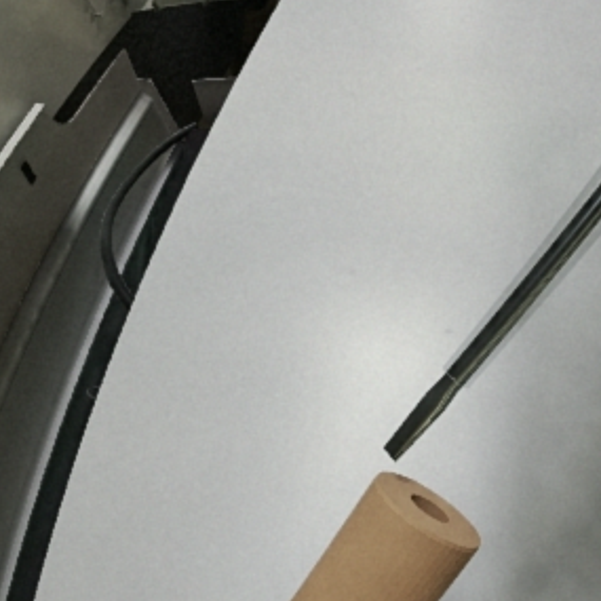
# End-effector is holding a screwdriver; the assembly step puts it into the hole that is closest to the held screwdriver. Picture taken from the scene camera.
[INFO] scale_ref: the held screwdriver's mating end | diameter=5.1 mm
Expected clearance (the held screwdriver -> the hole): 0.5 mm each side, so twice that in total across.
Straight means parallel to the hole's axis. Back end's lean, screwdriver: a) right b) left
a
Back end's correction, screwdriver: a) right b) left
b
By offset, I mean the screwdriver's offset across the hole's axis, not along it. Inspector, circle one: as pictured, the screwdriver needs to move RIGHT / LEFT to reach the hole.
Right
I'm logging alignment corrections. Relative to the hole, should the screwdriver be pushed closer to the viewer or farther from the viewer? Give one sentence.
It should be pushed closer to the viewer.
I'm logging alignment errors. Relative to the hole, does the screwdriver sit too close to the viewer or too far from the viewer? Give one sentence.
It sits too far from the viewer.
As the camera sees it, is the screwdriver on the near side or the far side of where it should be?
the far side
